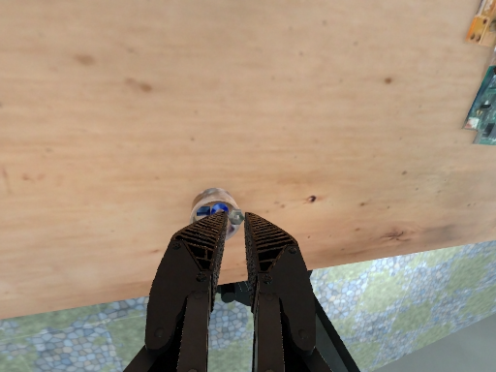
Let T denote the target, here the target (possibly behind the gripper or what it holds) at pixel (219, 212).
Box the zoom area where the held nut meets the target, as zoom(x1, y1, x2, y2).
zoom(190, 170, 290, 270)
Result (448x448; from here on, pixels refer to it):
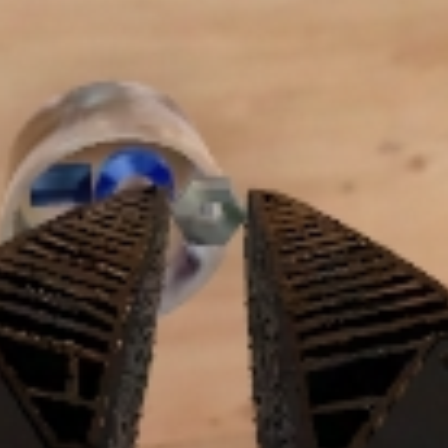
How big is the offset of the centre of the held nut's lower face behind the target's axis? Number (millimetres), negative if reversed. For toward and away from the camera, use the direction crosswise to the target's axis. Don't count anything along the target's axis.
-5
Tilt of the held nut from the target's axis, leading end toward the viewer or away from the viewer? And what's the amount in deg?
Can't tell exactly from this view: probably between 1 degree away and 33 degrees away. A closer look or another angle would help.
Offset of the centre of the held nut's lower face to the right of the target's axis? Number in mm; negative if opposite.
13
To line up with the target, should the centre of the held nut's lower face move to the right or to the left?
left
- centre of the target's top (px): x=135, y=192
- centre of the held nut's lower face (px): x=208, y=204
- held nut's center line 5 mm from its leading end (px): x=208, y=216
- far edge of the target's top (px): x=143, y=225
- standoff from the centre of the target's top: 20 mm
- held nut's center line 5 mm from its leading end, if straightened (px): x=213, y=218
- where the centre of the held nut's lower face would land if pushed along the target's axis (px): x=193, y=153
